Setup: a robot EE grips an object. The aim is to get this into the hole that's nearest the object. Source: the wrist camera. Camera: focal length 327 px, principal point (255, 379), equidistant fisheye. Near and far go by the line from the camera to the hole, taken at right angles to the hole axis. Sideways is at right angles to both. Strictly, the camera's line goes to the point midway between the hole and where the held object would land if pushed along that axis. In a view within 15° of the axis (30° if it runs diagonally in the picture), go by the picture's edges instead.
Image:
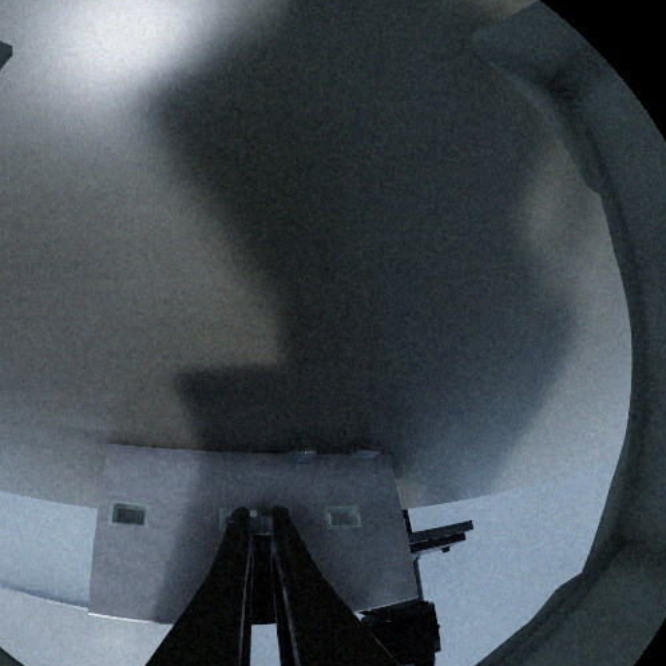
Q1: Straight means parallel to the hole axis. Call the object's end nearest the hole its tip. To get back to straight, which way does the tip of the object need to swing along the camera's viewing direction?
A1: Toward the camera

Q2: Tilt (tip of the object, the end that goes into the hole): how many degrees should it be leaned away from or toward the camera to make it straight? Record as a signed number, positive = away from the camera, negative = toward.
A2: -16°

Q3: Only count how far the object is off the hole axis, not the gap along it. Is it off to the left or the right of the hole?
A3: right

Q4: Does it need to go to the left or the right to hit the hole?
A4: left

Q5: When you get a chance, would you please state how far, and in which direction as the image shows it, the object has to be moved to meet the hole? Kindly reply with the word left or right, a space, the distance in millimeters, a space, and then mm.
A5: left 6.8 mm
